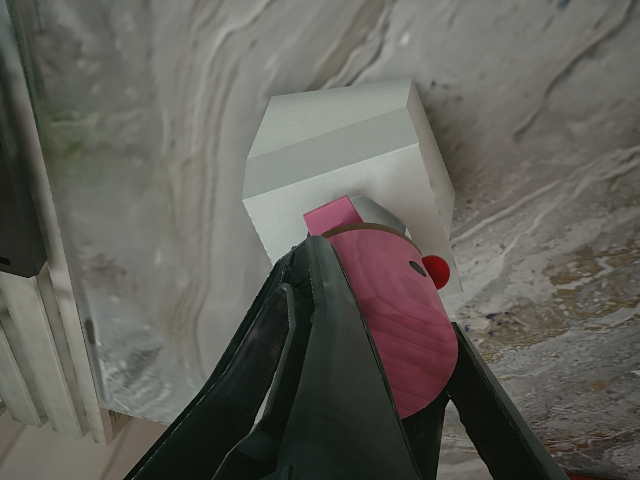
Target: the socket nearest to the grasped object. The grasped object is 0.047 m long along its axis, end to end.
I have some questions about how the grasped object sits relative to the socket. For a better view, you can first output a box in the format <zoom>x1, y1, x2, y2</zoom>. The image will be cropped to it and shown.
<zoom>220, 60, 510, 350</zoom>
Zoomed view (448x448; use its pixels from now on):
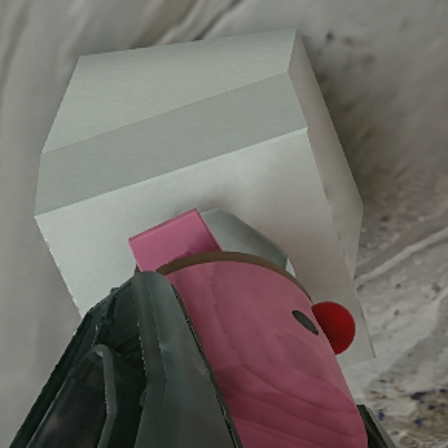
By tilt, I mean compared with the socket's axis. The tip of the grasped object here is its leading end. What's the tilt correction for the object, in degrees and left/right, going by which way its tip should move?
4° right
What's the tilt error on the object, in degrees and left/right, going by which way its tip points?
4° left
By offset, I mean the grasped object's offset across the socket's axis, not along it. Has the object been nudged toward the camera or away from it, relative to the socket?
Toward it
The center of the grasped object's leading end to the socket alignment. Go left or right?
right
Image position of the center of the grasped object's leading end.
(197, 288)
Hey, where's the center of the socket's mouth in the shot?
(213, 295)
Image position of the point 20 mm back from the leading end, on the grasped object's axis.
(216, 358)
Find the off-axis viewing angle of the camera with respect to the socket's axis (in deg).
34
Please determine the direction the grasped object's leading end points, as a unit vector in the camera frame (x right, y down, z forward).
[-0.10, -0.52, 0.85]
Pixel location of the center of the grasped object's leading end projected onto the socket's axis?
(216, 318)
